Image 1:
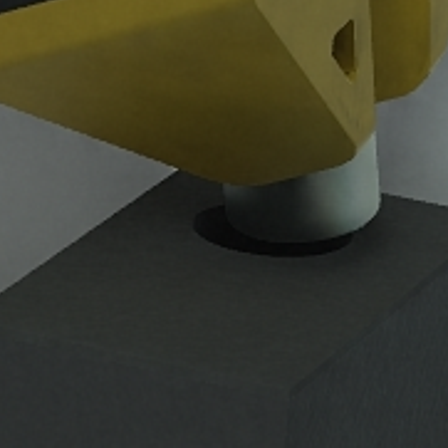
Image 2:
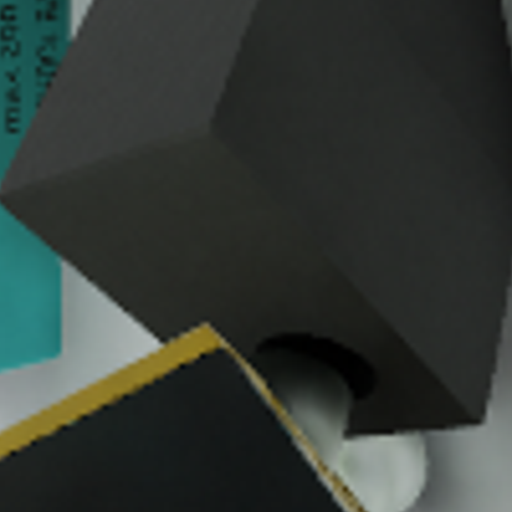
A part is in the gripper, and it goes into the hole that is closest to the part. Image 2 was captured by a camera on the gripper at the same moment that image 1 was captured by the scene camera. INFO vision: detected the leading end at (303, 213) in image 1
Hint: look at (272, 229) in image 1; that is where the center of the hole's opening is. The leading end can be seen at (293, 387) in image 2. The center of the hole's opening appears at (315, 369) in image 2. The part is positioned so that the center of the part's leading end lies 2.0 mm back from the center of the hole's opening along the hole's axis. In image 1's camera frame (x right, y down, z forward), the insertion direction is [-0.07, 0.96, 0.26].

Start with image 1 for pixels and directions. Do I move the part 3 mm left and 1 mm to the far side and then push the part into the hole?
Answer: No. Tilt the part's rear end 9° right and 5° to the far side, pivoting on its leading end. Then make that move, and guide it straight in.

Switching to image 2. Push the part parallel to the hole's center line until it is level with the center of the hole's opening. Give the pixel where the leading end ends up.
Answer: (297, 373)

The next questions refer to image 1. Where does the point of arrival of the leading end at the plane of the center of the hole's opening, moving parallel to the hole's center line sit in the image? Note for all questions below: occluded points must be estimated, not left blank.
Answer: (301, 234)
